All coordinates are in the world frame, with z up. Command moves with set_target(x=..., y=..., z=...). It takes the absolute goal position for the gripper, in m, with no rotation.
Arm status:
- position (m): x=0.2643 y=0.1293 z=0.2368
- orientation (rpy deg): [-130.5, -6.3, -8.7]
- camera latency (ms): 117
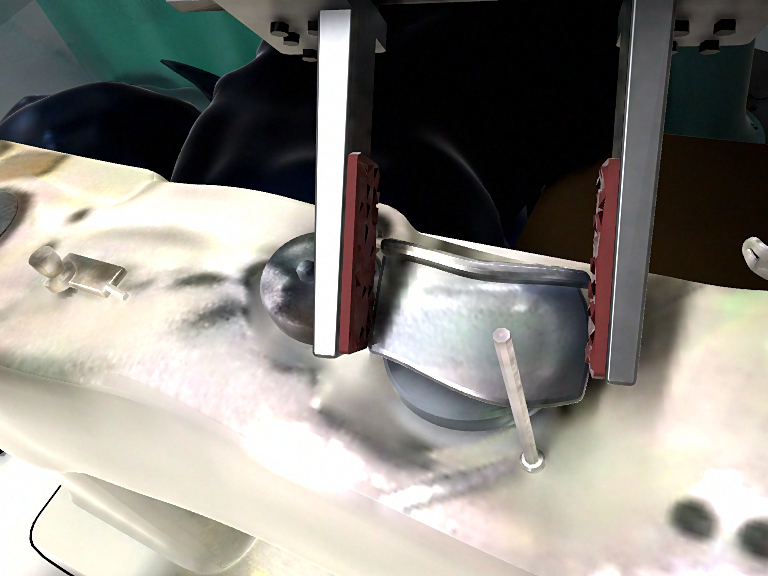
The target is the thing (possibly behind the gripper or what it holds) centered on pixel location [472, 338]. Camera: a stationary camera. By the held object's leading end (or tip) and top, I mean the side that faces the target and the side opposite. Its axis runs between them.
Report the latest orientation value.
[-130.5, -6.3, -8.7]
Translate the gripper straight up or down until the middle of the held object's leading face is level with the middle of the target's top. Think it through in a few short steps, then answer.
Now at x=0.2643 y=0.1293 z=0.2368
Move by x=0.0000 y=0.0000 z=-0.0048
x: 0.2643 + 0.0000 = 0.2643
y: 0.1293 + 0.0000 = 0.1293
z: 0.2368 - 0.0048 = 0.2320
=> set_target(x=0.2643, y=0.1293, z=0.2320)
